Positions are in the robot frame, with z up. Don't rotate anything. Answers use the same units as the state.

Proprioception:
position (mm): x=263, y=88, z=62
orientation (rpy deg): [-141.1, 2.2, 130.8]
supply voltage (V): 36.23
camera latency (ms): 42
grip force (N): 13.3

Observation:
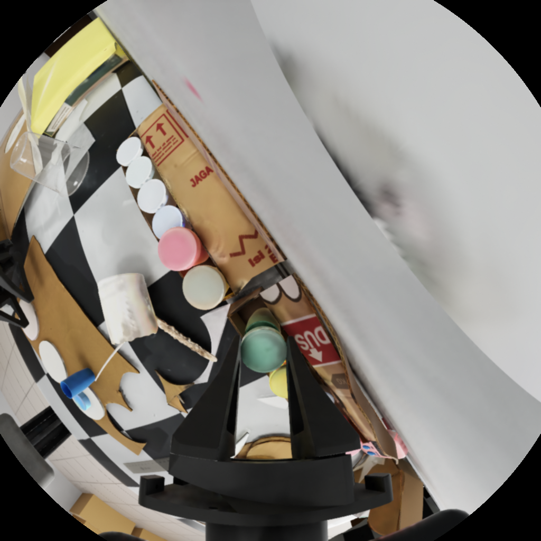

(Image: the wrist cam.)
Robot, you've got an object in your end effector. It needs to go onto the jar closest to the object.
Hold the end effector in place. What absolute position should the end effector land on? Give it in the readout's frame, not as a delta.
x=263, y=88, z=62

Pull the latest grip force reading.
13.3 N
